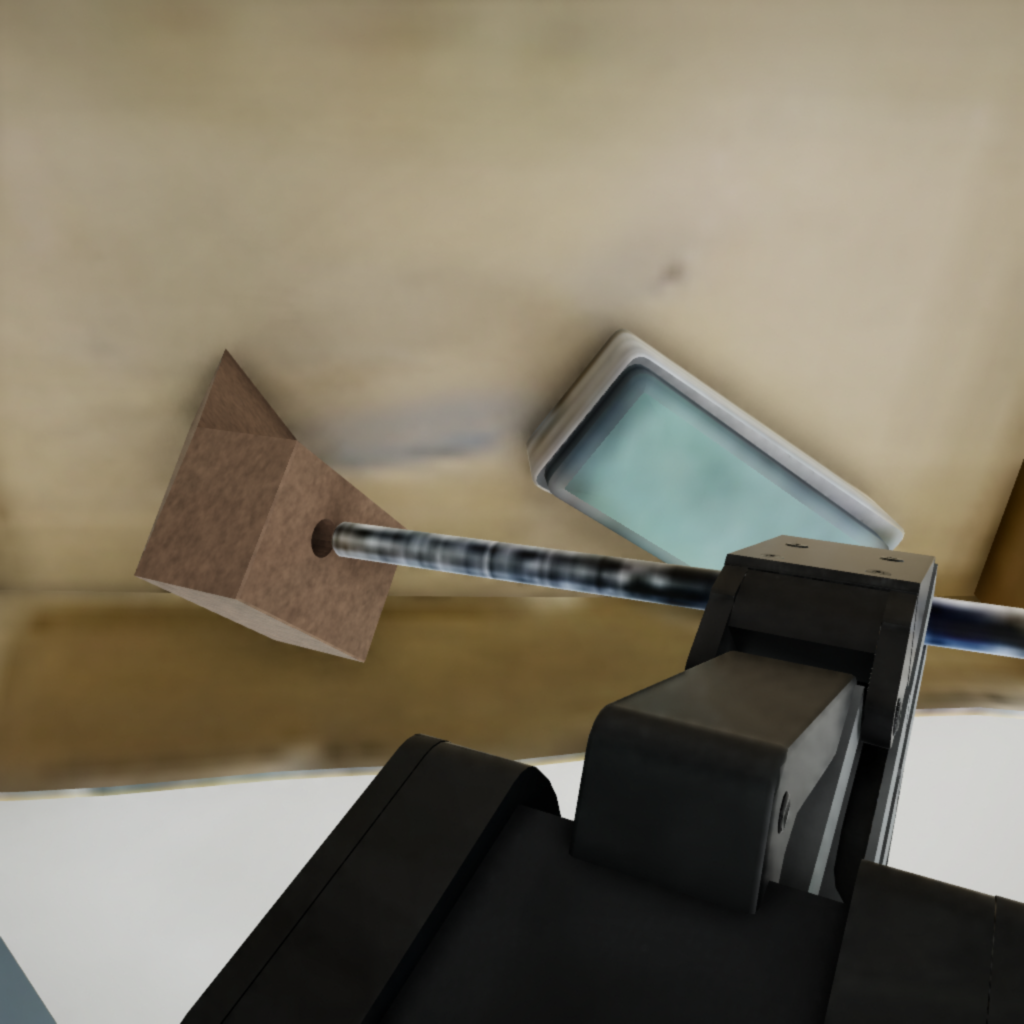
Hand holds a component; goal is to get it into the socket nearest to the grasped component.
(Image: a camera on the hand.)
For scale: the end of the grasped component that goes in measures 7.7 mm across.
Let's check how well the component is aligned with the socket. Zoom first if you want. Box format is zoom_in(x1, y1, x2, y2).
zoom_in(270, 460, 440, 630)
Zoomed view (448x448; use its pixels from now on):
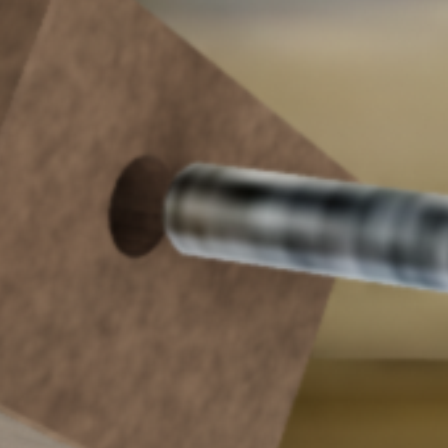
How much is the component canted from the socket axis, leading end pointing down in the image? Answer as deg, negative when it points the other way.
2
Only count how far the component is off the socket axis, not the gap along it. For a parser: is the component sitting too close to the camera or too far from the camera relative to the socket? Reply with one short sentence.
It is too far from the camera.
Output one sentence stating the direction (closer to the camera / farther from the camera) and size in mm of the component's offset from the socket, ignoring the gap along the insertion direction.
The component is 1.5 mm farther from the camera.
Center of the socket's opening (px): [141, 206]
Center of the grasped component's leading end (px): [183, 206]
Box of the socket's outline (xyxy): [109, 154, 173, 257]
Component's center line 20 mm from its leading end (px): [389, 235]
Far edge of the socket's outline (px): [172, 212]
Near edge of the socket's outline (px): [110, 200]
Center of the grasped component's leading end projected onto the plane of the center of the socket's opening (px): [153, 201]
